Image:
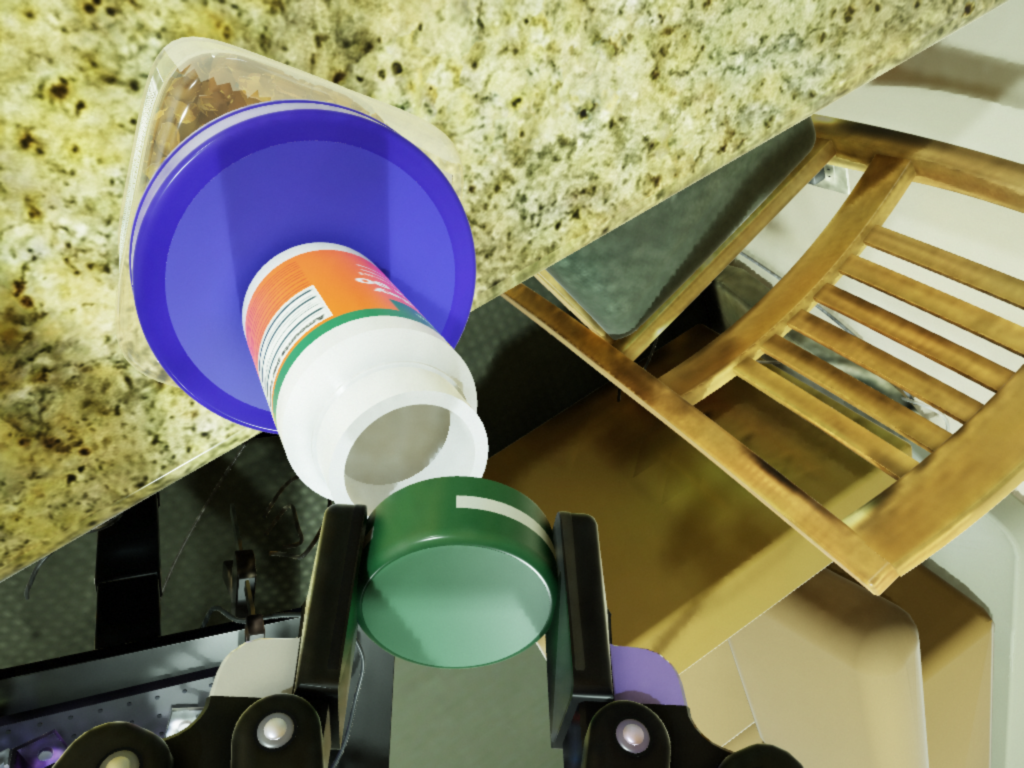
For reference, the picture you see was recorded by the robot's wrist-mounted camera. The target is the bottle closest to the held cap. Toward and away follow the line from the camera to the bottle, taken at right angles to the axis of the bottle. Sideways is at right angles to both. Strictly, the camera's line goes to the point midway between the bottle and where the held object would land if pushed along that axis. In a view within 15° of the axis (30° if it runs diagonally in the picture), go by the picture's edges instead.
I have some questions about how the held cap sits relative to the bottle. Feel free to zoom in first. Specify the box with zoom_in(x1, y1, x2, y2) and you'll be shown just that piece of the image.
zoom_in(240, 290, 620, 670)
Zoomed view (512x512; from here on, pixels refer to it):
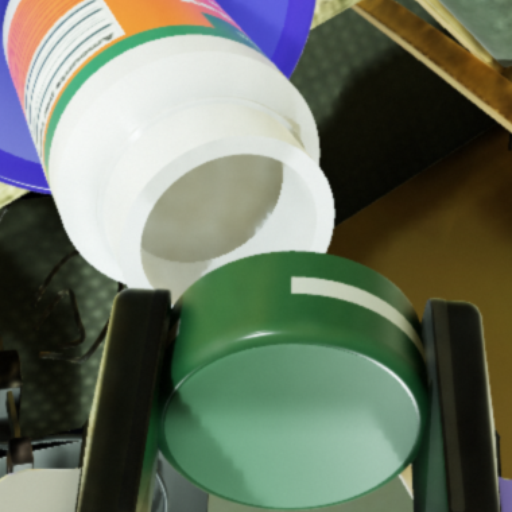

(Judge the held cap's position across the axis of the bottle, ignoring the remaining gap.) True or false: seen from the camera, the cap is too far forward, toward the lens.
False

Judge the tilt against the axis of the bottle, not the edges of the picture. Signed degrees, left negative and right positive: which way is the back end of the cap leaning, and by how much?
-23°

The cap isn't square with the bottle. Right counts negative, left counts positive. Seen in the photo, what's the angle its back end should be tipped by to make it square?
-23°
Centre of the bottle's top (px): [231, 236]
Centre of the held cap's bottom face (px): [293, 347]
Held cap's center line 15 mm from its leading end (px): [292, 430]
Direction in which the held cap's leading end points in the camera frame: [-0.05, -0.57, 0.82]
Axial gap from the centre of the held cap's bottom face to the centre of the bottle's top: 28.2 mm
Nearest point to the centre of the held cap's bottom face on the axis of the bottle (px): [290, 332]
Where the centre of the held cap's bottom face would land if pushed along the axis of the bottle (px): [234, 249]
